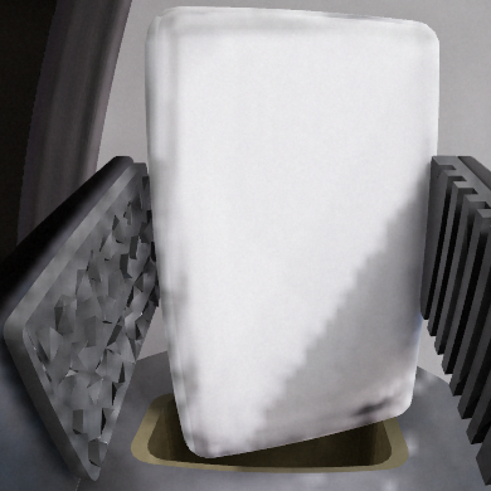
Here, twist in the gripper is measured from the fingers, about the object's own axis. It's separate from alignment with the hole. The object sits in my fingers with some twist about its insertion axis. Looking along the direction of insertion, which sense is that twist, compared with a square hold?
Counterclockwise

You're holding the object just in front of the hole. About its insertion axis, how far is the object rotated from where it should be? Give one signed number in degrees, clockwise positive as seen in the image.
-19°

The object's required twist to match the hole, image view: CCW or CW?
CW

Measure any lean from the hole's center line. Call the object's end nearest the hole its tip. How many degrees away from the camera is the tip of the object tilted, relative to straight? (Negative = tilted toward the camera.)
6°

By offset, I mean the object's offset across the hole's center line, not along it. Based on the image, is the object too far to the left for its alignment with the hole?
No

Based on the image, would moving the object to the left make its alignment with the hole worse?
No
